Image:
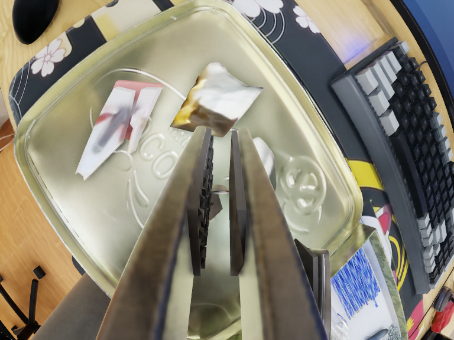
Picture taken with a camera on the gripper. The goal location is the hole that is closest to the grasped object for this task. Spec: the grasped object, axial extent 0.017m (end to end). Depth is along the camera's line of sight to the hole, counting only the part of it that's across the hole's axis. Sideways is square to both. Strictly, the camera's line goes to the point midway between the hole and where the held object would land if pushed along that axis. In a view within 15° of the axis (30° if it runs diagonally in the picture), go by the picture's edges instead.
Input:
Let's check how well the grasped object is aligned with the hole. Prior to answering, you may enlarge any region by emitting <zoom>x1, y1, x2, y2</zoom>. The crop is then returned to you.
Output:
<zoom>170, 130, 270, 230</zoom>
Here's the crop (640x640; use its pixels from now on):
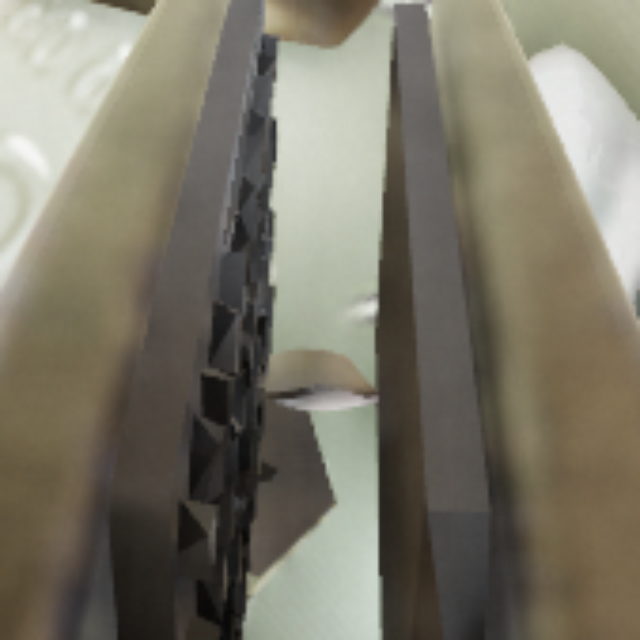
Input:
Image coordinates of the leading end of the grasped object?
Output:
(296, 361)
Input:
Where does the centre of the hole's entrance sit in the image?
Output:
(229, 471)
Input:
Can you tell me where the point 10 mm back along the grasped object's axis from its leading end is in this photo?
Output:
(314, 383)
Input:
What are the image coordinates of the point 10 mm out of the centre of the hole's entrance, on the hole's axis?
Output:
(251, 433)
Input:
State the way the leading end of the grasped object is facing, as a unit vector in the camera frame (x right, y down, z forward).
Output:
[-0.16, -0.07, 0.98]
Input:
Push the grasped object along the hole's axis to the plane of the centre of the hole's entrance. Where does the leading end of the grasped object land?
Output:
(254, 432)
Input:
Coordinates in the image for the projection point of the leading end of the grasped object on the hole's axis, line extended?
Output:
(267, 404)
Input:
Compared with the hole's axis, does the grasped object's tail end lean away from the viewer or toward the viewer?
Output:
toward
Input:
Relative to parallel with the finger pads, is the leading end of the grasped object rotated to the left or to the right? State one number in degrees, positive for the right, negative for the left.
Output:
-8.2
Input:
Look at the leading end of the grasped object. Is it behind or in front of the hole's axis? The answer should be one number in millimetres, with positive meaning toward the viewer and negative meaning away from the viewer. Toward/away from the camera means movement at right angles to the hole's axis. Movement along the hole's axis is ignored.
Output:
-4.0
